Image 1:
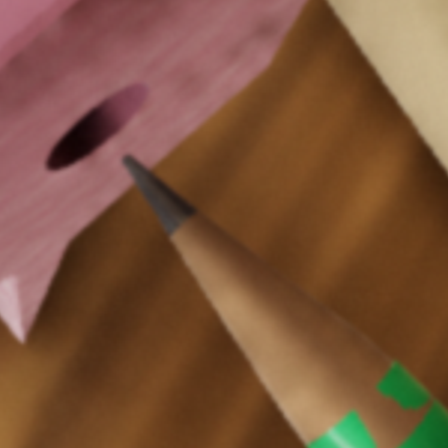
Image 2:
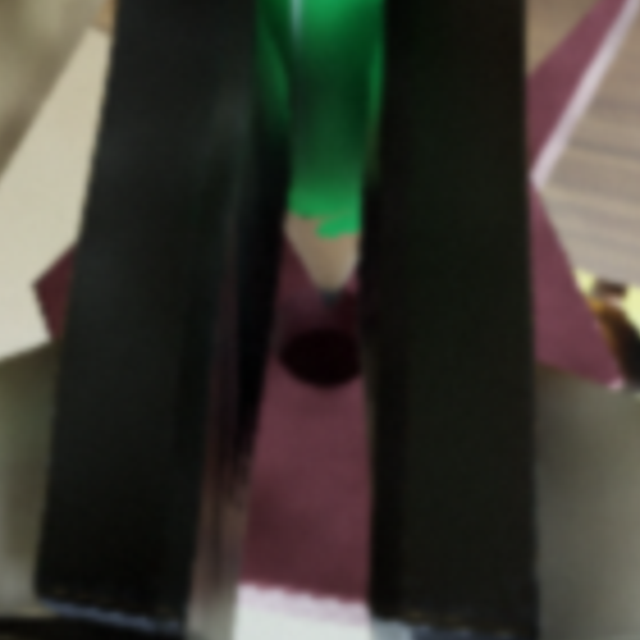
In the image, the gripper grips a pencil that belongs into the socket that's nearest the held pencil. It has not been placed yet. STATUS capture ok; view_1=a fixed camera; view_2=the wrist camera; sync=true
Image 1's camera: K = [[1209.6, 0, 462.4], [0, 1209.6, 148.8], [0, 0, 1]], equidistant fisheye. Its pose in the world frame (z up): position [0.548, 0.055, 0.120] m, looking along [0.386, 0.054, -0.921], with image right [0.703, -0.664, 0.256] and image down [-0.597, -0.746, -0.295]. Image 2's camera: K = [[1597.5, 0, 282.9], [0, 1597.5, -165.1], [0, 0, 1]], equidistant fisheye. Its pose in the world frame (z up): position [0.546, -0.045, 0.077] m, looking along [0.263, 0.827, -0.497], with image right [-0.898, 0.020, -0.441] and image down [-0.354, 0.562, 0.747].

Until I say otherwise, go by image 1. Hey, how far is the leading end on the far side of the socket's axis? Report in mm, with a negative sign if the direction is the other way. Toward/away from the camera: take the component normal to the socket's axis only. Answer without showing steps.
2
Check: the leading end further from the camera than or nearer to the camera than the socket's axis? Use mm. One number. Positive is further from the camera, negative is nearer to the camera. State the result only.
2
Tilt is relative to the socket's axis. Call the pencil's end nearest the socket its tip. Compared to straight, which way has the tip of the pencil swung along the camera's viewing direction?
Toward the camera
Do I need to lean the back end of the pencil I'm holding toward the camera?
Yes.
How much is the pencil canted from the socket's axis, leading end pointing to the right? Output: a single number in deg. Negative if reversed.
-2
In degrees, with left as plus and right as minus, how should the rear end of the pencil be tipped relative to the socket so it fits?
+2°
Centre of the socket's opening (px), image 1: (98, 127)
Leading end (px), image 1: (123, 155)
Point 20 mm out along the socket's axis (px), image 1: (303, 369)
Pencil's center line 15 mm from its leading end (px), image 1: (280, 328)
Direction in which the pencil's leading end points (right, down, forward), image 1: [-0.68, -0.73, -0.02]
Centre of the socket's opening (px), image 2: (324, 335)
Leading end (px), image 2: (330, 304)
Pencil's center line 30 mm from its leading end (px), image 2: (325, 118)
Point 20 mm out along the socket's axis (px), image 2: (325, 250)
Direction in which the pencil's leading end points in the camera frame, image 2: [0.03, 0.63, 0.78]
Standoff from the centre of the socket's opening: 2 mm
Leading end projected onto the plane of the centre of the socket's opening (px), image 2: (329, 312)
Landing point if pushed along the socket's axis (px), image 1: (104, 131)
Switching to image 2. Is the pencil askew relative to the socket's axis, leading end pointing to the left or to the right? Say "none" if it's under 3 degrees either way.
none
